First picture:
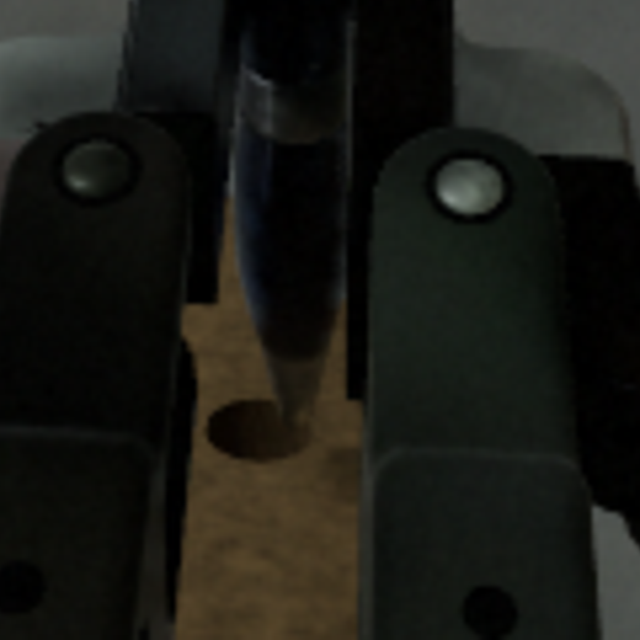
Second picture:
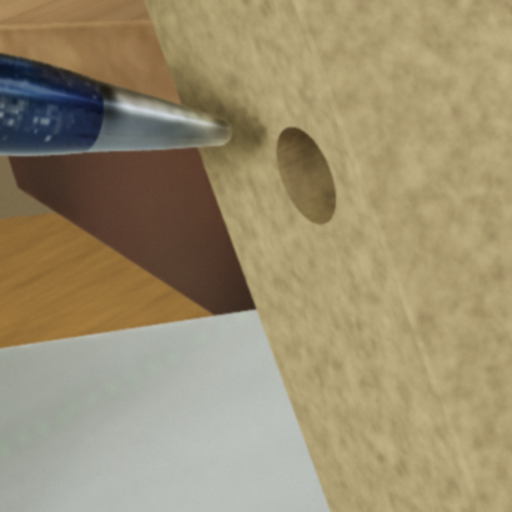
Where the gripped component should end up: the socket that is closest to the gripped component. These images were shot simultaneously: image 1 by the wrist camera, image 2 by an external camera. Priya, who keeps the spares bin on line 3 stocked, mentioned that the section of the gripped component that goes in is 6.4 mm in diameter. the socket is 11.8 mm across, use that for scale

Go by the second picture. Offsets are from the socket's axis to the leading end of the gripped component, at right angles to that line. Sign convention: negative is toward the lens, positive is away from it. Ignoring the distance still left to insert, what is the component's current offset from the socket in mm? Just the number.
2.6
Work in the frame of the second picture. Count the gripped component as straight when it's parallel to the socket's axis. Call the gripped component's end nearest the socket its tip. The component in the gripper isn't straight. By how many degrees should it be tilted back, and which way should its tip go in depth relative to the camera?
7°, tip toward the camera
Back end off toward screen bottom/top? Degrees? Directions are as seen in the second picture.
Toward screen top, 24°
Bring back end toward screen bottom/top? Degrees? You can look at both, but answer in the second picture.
Toward screen bottom, 24°
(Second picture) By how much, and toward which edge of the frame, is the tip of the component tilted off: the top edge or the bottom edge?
24° toward the bottom edge
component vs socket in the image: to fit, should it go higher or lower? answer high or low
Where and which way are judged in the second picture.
low
